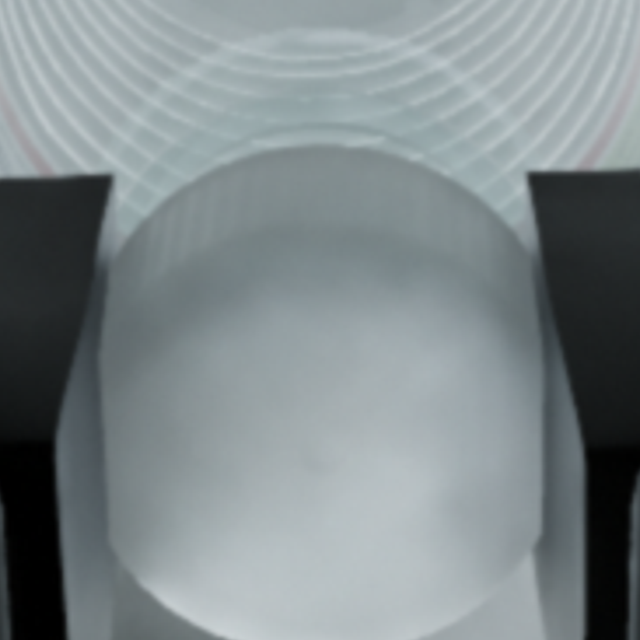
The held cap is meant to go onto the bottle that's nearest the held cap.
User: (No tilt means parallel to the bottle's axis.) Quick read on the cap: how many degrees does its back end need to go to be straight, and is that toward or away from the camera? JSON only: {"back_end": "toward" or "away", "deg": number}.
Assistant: {"back_end": "toward", "deg": 4}
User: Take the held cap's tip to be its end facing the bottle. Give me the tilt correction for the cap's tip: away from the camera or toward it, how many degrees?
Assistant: Away from the camera, 4°
